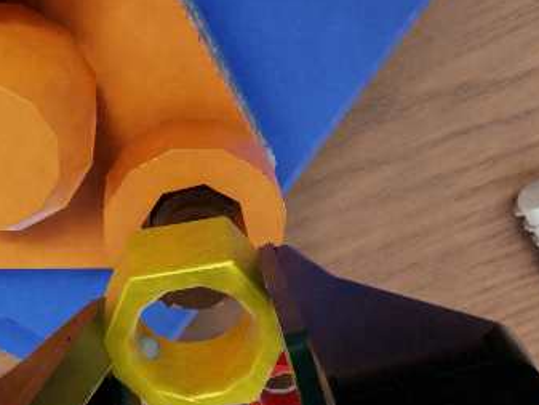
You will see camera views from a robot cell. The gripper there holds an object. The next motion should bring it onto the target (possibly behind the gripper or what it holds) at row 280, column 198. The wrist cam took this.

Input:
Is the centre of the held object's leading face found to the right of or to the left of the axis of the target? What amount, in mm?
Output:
Left, 1.5 mm
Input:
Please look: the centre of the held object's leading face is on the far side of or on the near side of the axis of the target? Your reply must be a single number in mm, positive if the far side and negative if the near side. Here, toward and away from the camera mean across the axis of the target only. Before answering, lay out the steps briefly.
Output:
Leading end at (191, 291), target at (198, 280)
Gap along the axis ≈ 24.5 mm
Pushed straight on, it lands at (185, 226)
Its miss has a component of 54.5 px to the near side
Scale that way ≈ 4.04 px/mm
Offset = 54.5 / 4.04 = 13.5 mm
=> -13.5
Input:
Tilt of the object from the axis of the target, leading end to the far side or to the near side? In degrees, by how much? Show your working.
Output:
Leading end at (191, 291)
10 mm back along its center line: (193, 323)
If it were straight, that would be at (194, 323)
The difference has a component of 0.6 px to the near side
At about 4.7 px/mm, that's 0.6 / 4.7 = 0.1 mm
Its tail end leans asin(0.1 / 10) = 1° that way, so its leading end points to the far side
=> Far side, 1 deg
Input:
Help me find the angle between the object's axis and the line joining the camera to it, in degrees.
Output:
33 deg
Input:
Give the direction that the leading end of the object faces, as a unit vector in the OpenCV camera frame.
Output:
[-0.07, -0.45, 0.89]
